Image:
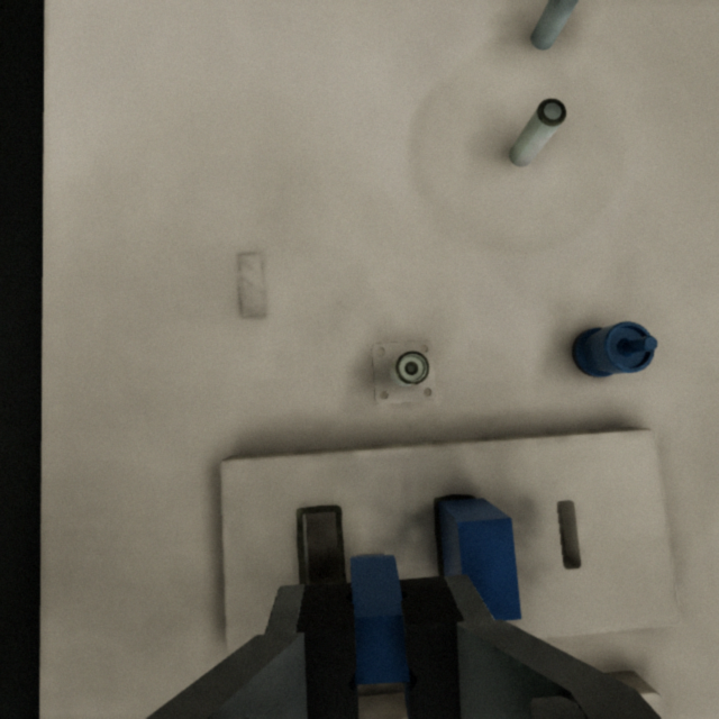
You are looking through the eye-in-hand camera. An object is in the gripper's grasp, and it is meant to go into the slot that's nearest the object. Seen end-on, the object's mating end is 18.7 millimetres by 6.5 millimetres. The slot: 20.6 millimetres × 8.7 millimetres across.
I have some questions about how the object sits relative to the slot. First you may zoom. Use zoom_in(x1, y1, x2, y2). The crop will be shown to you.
zoom_in(180, 420, 470, 710)
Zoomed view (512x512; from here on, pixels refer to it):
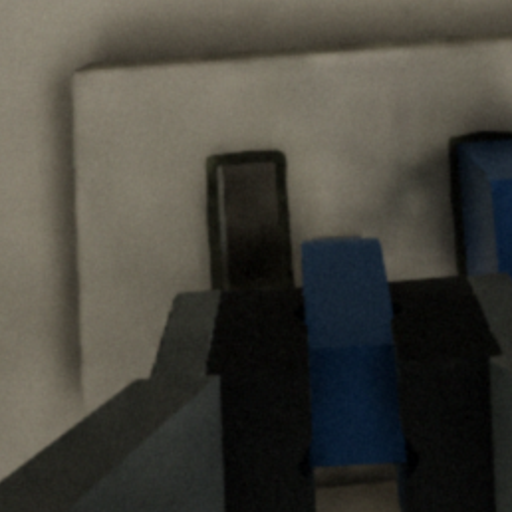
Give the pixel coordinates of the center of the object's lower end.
(340, 313)
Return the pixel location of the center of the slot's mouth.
(249, 236)
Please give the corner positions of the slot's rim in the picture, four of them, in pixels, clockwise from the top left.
(215, 165), (275, 160), (284, 308), (223, 313)
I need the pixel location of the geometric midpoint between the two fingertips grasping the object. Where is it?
(344, 338)
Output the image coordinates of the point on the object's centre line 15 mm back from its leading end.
(347, 357)
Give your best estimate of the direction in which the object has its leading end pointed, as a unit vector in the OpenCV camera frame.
[-0.02, 0.25, 0.97]
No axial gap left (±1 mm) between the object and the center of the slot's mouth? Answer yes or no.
no
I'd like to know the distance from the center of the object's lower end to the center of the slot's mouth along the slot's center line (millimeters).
9.8
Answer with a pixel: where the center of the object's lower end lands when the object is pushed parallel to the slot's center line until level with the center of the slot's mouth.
(335, 280)
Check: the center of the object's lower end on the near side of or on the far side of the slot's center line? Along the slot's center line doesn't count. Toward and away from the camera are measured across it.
far side
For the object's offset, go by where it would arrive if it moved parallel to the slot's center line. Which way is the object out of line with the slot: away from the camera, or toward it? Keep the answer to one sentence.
It is out of line away from the camera.
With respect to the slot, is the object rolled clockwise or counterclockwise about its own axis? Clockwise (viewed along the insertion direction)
clockwise
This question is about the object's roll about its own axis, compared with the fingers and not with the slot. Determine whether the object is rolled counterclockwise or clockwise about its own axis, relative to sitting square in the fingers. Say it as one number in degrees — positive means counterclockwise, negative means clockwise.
0
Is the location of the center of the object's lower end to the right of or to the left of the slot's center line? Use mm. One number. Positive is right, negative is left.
12.3
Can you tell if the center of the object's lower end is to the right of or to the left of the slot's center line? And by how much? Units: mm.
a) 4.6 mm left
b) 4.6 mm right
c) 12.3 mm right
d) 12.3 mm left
c
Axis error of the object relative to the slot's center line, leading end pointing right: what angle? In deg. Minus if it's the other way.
1
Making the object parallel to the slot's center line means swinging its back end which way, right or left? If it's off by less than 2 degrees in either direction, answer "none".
none
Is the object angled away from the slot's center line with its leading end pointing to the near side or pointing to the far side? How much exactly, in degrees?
9 degrees to the far side
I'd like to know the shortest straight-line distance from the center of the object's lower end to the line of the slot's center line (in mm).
13.9
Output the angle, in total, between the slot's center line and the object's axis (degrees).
9
